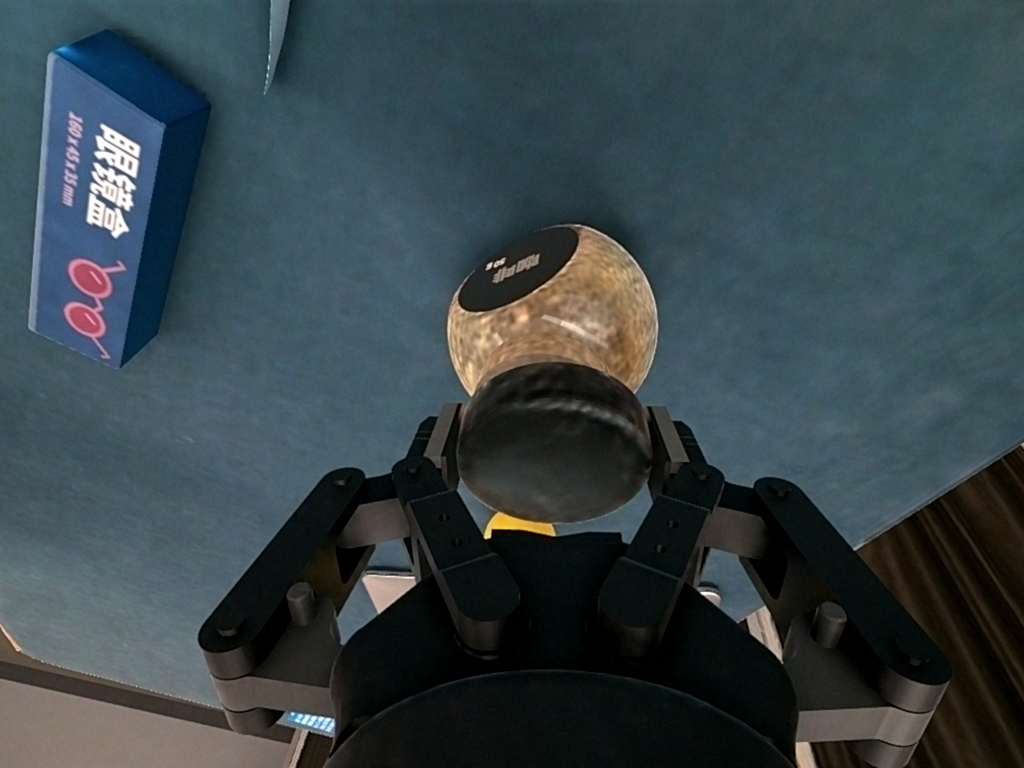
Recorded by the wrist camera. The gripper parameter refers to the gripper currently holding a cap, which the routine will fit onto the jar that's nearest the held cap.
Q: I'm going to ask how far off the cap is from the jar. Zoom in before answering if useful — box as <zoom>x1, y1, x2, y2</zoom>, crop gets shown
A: <zoom>380, 260, 690, 570</zoom>
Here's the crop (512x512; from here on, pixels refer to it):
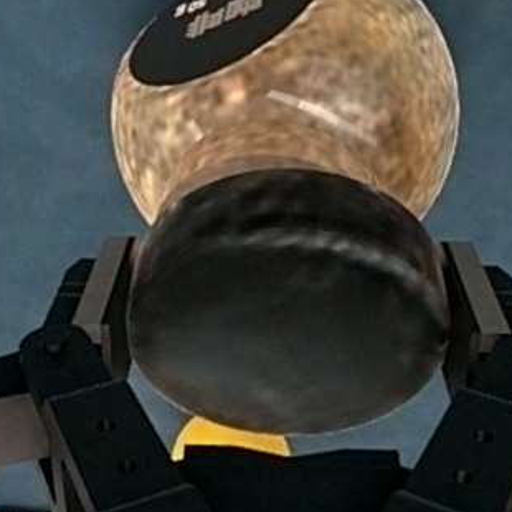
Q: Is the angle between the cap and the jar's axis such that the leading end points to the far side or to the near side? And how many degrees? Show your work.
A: Leading end at (285, 285)
10 mm back along its center line: (285, 321)
If it were straight, that would be at (283, 320)
The difference has a component of 0.7 px to the far side
At about 3.35 px/mm, that's 0.7 / 3.35 = 0.2 mm
Its back end leans asin(0.2 / 10) = 1° that way, so its leading end points to the near side
Answer: near side, 1°
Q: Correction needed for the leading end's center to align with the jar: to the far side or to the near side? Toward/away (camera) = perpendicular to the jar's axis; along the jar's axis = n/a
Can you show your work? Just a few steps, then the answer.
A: Leading end at (285, 285), jar at (269, 249)
Gap along the axis ≈ 15.6 mm
Pushed straight on, it lands at (289, 236)
Its miss has a component of 14.3 px to the near side
Scale that way ≈ 3.24 px/mm
Offset = 14.3 / 3.24 = 4.4 mm
Answer: far side
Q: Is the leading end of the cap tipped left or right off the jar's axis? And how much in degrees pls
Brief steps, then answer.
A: Leading end at (285, 285)
10 mm back along its center line: (285, 321)
If it were straight, that would be at (283, 320)
The difference has a component of 2.8 px right
At about 4.92 px/mm, that's 2.8 / 4.92 = 0.6 mm
Its back end leans asin(0.6 / 10) = 3° that way, so its leading end points left
Answer: left, 3°
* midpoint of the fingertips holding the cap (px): (285, 279)
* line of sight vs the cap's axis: 46°
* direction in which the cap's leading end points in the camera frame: [0.05, -0.66, 0.75]
